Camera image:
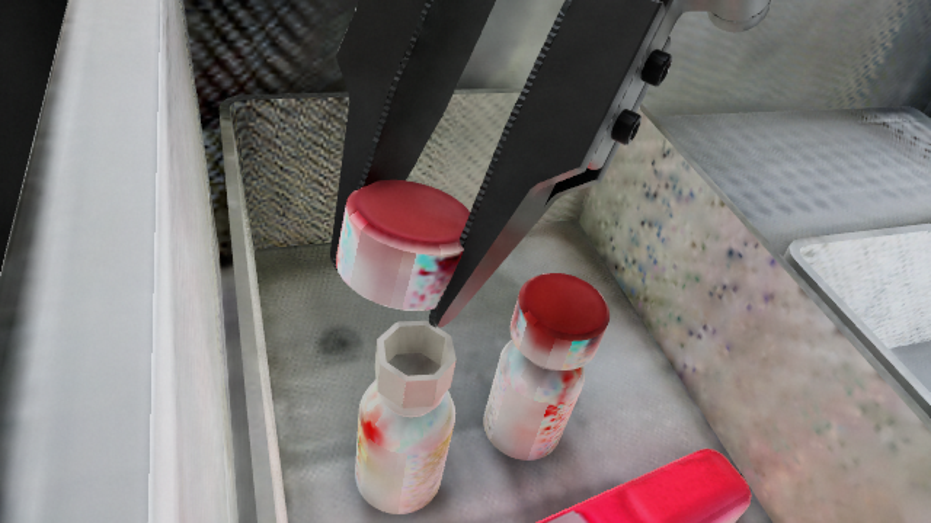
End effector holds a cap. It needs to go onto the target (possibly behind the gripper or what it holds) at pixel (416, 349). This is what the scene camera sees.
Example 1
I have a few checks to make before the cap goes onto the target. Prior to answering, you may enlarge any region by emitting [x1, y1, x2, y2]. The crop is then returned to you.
[170, 163, 530, 523]
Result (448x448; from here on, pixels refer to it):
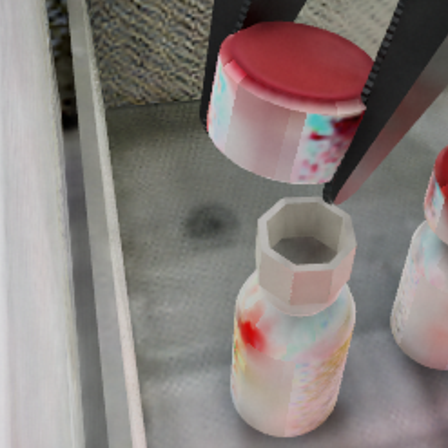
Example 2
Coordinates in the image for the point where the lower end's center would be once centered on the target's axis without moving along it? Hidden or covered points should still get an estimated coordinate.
x=326, y=102
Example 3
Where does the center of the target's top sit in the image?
x=306, y=232
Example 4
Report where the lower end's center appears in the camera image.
x=286, y=136
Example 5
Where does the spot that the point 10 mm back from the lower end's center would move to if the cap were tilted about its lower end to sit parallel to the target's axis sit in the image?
x=292, y=83
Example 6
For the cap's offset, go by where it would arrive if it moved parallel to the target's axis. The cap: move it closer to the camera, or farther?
Farther
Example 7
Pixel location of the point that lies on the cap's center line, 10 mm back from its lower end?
x=301, y=77
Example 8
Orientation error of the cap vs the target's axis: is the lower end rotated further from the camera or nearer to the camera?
Nearer
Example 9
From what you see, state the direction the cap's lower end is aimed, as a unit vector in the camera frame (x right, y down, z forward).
[-0.26, 0.81, 0.52]
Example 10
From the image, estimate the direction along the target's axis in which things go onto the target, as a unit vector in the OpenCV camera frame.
[-0.14, 0.73, 0.67]
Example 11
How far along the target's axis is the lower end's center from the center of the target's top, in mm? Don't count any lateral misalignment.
30.8 mm
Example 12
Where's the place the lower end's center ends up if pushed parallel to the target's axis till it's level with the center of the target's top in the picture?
x=271, y=267
